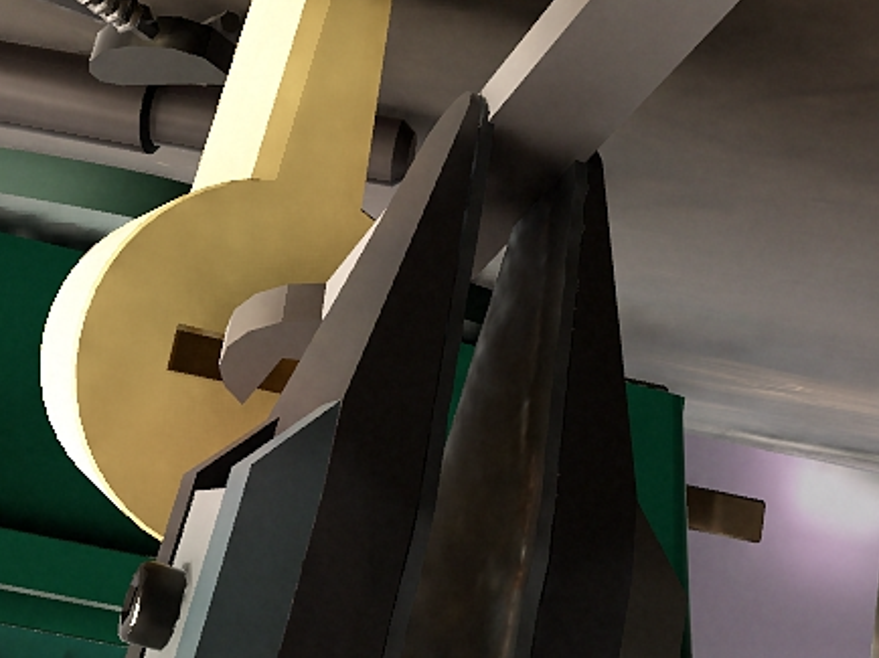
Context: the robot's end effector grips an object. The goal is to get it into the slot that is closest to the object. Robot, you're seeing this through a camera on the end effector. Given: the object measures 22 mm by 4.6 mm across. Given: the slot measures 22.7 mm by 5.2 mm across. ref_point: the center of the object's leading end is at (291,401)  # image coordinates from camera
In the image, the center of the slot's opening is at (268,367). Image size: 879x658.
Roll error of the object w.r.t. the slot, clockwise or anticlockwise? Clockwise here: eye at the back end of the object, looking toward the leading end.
Clockwise

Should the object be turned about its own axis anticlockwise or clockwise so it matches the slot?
Anticlockwise

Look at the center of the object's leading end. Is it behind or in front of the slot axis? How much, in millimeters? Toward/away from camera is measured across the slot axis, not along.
Behind, 2.5 mm

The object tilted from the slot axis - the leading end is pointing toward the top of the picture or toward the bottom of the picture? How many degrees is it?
Down, 30°

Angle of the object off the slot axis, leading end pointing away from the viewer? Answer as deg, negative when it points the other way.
-3

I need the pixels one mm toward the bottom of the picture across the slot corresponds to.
8.9

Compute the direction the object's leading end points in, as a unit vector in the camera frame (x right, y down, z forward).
[-0.44, 0.57, 0.69]

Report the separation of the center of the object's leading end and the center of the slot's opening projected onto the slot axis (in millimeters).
3.0 mm

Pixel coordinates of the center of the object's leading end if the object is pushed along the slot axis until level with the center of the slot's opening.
(284,399)
